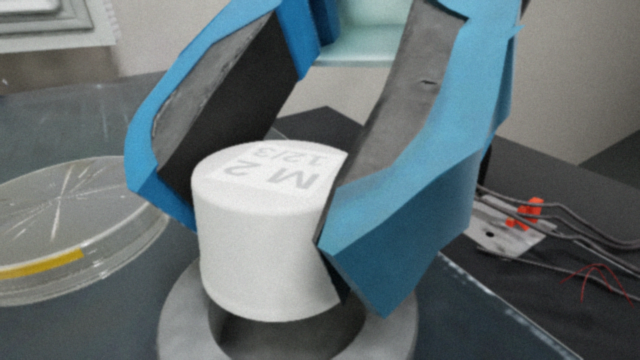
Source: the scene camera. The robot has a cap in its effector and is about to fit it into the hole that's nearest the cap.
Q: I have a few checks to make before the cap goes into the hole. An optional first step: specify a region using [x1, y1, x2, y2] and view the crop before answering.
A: [140, 50, 450, 360]
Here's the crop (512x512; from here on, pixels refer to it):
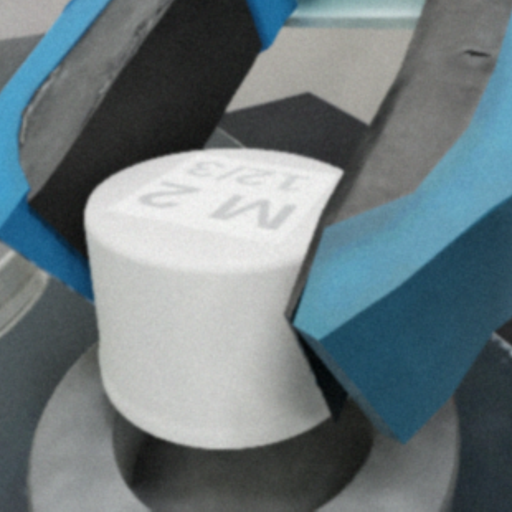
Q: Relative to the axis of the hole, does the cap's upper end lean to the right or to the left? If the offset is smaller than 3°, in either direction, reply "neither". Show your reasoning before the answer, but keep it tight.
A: Leading end at [235, 344]
20 mm back along its center line: [233, 235]
If it were straight, that would be at [221, 242]
The difference has a component of 12.5 px to the right
At about 6.97 px/mm, that's 12.5 / 6.97 = 1.8 mm
Its upper end leans asin(1.8 / 20) = 5° that way, so its leading end points to the left
=> Right
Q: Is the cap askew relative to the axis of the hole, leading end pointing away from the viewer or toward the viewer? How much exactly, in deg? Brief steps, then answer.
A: If it were straight, the cap would be seen about 46° from end-on
It's seen about 51° from end-on
Its upper end leans 51 - 46 = 5° away from the viewer, so its leading end points toward the viewer
=> Toward, 5°
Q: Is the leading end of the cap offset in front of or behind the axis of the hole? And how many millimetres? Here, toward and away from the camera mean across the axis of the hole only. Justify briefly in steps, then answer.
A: Leading end at [235, 344], hole at [246, 401]
Gap along the axis ≈ 10.1 mm
Pushed straight in, it lands at [241, 387]
Its miss has a component of 14.4 px away from the viewer
Scale that way ≈ 4.64 px/mm
Offset = 14.4 / 4.64 = 3.1 mm
=> Behind, 3.1 mm
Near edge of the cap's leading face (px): [250, 447]
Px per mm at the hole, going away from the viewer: 4.8
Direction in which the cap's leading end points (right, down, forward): [-0.03, 0.90, 0.43]
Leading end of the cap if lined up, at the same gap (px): [241, 357]
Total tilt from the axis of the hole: 7°
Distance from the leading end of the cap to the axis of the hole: 3.2 mm
